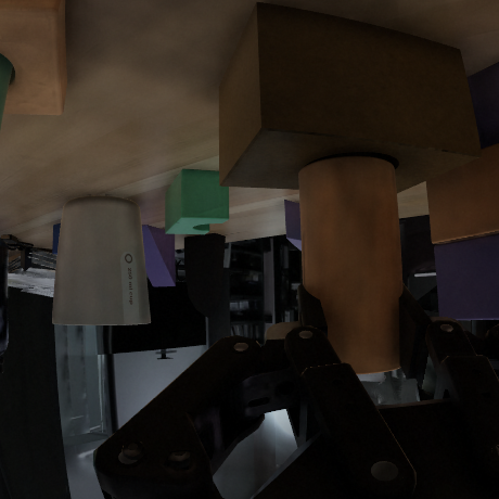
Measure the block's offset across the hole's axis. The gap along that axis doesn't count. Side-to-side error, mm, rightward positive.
-2 mm
